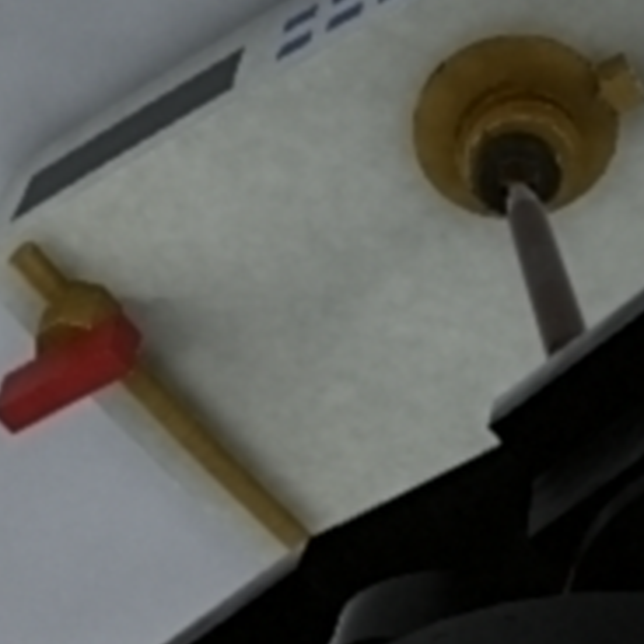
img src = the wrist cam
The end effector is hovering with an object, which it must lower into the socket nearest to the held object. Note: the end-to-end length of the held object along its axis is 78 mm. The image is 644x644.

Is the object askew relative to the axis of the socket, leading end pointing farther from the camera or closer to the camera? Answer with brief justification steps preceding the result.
Leading end at (518, 191)
50 mm back along its center line: (562, 328)
If it were straight, that would be at (540, 354)
The difference has a component of 21.3 px closer to the camera
At about 4.75 px/mm, that's 21.3 / 4.75 = 4.5 mm
Its back end leans asin(4.5 / 50) = 5° that way, so its leading end points farther from the camera
Answer: farther
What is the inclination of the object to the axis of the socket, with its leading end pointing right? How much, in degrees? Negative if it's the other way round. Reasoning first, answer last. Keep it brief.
Leading end at (518, 191)
50 mm back along its center line: (562, 328)
If it were straight, that would be at (540, 354)
The difference has a component of 25.2 px right
At about 6.18 px/mm, that's 25.2 / 6.18 = 4.1 mm
Its back end leans asin(4.1 / 50) = 5° that way, so its leading end points left
Answer: -5
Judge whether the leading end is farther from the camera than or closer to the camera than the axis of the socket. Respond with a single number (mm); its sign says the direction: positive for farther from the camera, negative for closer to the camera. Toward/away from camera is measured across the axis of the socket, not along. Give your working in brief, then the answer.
Leading end at (518, 191), socket at (517, 182)
Gap along the axis ≈ 2.4 mm
Pushed straight in, it lands at (517, 184)
Its miss has a component of 2.3 px farther from the camera
Scale that way ≈ 4.28 px/mm
Offset = 2.3 / 4.28 = 0.5 mm
Answer: +0.5
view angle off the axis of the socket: 32°
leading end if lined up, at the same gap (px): (518, 189)
